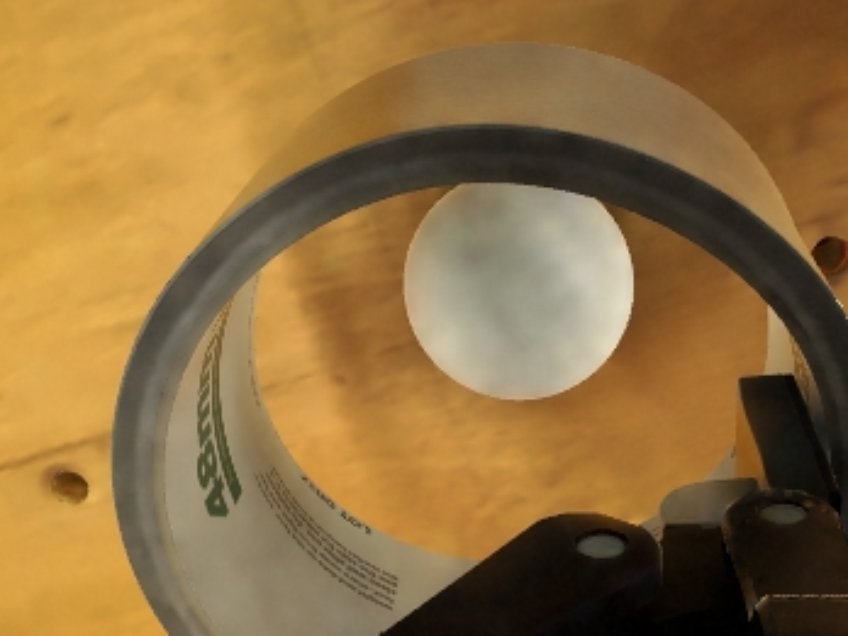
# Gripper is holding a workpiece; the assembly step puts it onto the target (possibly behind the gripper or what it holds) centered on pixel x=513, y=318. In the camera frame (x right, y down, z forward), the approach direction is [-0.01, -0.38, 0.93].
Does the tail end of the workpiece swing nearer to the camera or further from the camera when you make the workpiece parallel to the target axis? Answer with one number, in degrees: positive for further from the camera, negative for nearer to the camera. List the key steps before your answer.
Leading end at (508,341)
30 mm back along its center line: (497,429)
If it were straight, that would be at (495,413)
The difference has a component of 15.8 px further from the camera
At about 7.08 px/mm, that's 15.8 / 7.08 = 2.2 mm
Its tail end leans asin(2.2 / 30) = 4° that way, so its leading end points nearer to the camera
Answer: -4
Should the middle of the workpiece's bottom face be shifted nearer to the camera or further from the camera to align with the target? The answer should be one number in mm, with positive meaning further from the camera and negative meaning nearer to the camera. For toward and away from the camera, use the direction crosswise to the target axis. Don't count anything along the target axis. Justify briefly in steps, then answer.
Leading end at (508,341), target at (513,318)
Gap along the axis ≈ 11.3 mm
Pushed straight on, it lands at (511,319)
Its miss has a component of 1.7 px further from the camera
Scale that way ≈ 5.98 px/mm
Offset = 1.7 / 5.98 = 0.3 mm
Answer: -0.3
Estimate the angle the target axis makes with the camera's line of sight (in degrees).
17°
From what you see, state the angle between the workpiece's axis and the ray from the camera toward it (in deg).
23°
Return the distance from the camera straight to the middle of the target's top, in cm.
20.9 cm
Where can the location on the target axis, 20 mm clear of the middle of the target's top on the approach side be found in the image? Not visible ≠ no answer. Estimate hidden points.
(506,358)
